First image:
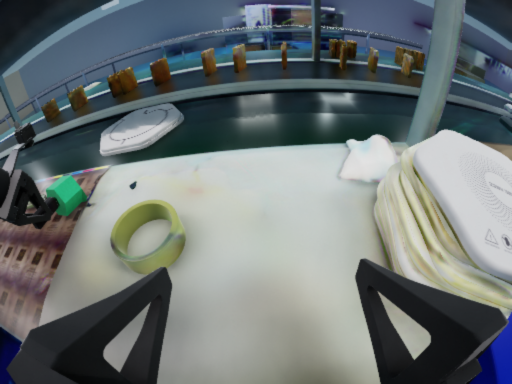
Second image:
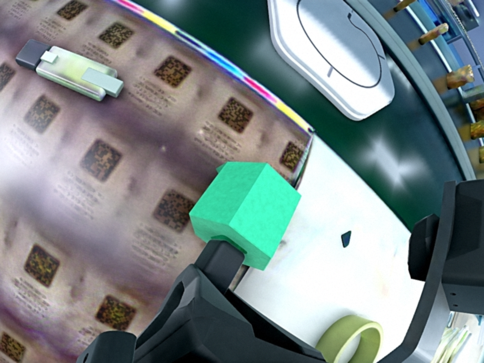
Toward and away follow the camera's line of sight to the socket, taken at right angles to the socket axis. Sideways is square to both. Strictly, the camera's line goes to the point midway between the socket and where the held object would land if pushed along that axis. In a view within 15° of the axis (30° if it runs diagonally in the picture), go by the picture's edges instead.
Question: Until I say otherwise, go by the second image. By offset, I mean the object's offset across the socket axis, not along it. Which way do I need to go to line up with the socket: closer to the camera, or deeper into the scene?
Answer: Deeper into the scene.
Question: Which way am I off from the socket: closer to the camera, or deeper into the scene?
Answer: Closer to the camera.
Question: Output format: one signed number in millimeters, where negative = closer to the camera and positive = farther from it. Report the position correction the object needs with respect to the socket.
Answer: 4
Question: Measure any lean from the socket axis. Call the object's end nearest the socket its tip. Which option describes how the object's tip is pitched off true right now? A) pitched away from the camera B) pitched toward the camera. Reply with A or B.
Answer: B
